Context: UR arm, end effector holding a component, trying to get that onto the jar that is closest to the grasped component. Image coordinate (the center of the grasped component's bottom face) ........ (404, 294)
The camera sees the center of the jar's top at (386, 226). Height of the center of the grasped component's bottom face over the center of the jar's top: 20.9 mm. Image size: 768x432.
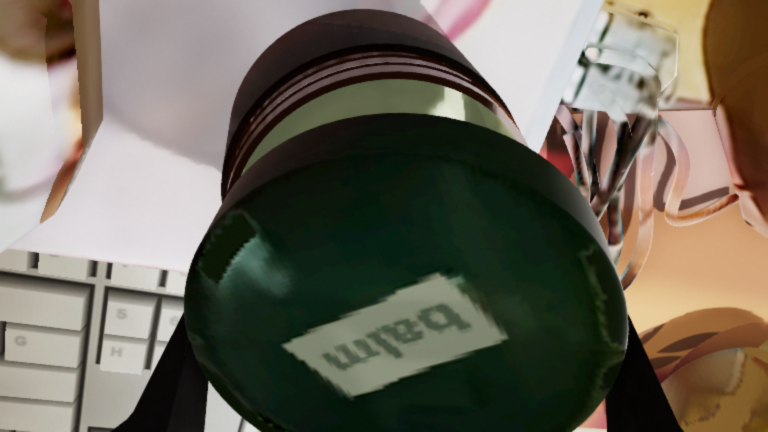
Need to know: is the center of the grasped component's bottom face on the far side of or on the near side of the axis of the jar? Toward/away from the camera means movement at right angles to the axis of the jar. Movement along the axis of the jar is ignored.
Far side

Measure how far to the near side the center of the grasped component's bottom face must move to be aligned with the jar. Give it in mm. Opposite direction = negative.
3.4

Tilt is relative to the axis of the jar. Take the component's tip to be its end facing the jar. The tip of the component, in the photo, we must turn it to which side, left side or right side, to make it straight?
left

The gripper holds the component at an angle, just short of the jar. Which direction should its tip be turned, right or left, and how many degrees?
Left, 14 degrees
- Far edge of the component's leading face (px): (441, 420)
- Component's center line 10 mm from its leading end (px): (401, 329)
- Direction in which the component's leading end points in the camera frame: [0.09, -0.56, 0.82]
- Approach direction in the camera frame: [-0.15, -0.51, 0.84]
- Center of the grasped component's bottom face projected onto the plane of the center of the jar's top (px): (388, 238)
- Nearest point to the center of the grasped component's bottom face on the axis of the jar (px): (403, 280)
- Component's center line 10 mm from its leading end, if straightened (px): (413, 326)
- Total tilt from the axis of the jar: 14°
